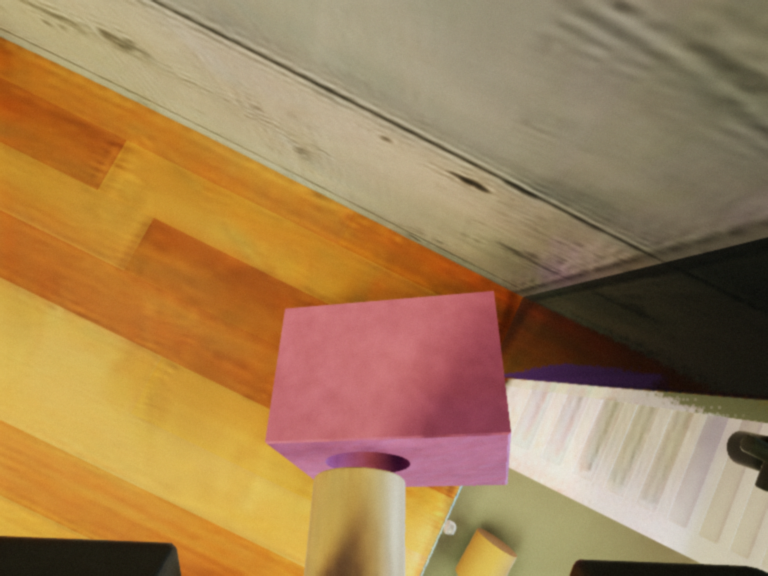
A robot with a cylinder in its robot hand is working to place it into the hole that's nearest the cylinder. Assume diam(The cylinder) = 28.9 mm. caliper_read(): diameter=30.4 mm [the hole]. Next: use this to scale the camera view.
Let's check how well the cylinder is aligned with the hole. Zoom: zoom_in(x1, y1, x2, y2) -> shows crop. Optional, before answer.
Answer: zoom_in(240, 346, 470, 576)
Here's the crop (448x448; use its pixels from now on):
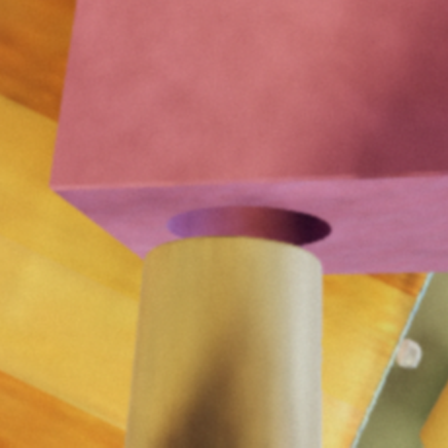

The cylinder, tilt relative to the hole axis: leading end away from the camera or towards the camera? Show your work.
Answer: If it were straight, the cylinder would be seen about 78° from end-on
It's seen about 75° from end-on
Its tail end leans 78 - 75 = 3° towards the camera, so its leading end points away from the camera
Final answer: away

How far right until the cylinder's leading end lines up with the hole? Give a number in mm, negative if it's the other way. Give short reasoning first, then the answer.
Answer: Leading end at (233, 260), hole at (249, 229)
Gap along the axis ≈ 9.7 mm
Pushed straight in, it lands at (235, 200)
Its miss has a component of 14.2 px left
Scale that way ≈ 5.68 px/mm
Offset = 14.2 / 5.68 = 2.5 mm
Final answer: 2.5

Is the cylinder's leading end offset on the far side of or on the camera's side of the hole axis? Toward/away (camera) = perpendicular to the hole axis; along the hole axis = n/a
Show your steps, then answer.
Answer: Leading end at (233, 260), hole at (249, 229)
Gap along the axis ≈ 9.7 mm
Pushed straight in, it lands at (235, 200)
Its miss has a component of 27.7 px towards the camera
Scale that way ≈ 1.53 px/mm
Offset = 27.7 / 1.53 = 18.1 mm
Final answer: camera's side
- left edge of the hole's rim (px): (166, 226)
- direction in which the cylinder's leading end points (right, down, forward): [0.02, -0.80, 0.59]
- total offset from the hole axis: 18.3 mm
